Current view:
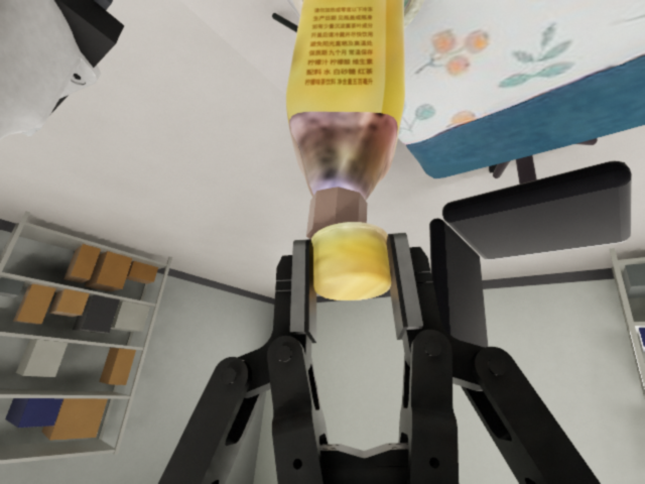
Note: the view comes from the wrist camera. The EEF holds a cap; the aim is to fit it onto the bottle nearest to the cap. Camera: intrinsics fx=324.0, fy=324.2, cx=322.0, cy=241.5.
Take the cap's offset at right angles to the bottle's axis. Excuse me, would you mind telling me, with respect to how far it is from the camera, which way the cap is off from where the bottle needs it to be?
Too near the camera

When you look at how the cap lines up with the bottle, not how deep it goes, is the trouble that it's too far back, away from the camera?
No

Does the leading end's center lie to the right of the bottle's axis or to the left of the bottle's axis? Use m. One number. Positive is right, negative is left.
0.0060

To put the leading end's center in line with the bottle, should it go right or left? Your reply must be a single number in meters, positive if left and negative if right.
0.0060

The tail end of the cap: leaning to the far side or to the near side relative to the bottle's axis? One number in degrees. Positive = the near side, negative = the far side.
4

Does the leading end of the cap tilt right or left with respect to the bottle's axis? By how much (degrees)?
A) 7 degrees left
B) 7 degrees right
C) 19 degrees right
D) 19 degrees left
A

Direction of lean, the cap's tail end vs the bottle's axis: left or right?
Right
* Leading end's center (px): (349, 240)
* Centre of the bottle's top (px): (335, 238)
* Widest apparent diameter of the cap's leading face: 77 px
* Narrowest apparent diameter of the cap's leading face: 34 px
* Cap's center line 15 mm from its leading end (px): (351, 273)
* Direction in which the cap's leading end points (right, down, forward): [-0.03, -0.89, 0.45]
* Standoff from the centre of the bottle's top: 0.0035 m
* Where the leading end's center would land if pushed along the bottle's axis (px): (349, 233)
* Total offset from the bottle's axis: 0.0089 m
